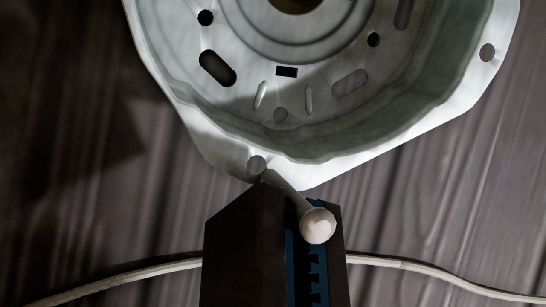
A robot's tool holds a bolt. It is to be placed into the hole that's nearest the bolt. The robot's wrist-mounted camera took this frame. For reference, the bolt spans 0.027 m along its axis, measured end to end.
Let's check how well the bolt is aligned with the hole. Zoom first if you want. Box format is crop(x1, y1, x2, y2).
crop(230, 120, 340, 230)
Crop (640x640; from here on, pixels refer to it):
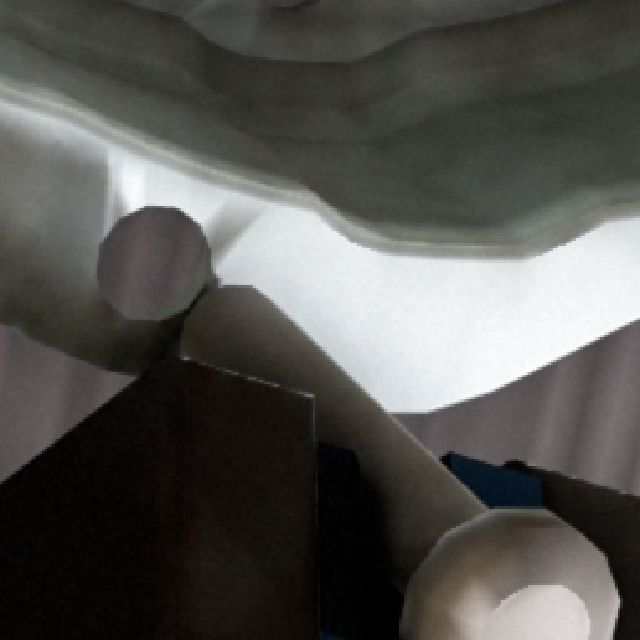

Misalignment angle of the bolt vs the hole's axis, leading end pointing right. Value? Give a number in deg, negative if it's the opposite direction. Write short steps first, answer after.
Leading end at (224, 327)
20 mm back along its center line: (438, 544)
If it were straight, that would be at (417, 483)
The difference has a component of 23.6 px right
At about 27.17 px/mm, that's 23.6 / 27.17 = 0.9 mm
Its rear end leans asin(0.9 / 20) = 3° that way, so its leading end points left
So: -3

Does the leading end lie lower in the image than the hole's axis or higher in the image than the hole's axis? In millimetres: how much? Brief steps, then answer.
Leading end at (224, 327), hole at (153, 263)
Gap along the axis ≈ 1.7 mm
Pushed straight in, it lands at (210, 316)
Its miss has a component of 58.4 px toward the bottom of the picture
Scale that way ≈ 24.49 px/mm
Offset = 58.4 / 24.49 = 2.4 mm
So: lower, 2.4 mm

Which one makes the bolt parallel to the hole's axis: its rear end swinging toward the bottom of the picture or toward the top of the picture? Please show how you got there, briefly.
Leading end at (224, 327)
20 mm back along its center line: (438, 544)
If it were straight, that would be at (417, 483)
The difference has a component of 65.8 px toward the bottom of the picture
At about 27.6 px/mm, that's 65.8 / 27.6 = 2.4 mm
Its rear end leans asin(2.4 / 20) = 7° that way, so its leading end points toward the top of the picture
So: up

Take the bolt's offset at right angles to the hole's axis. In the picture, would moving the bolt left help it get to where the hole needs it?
Yes

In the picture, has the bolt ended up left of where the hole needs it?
No
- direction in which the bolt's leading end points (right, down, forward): [-0.37, -0.34, 0.86]
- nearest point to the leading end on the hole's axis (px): (166, 274)
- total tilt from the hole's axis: 7°
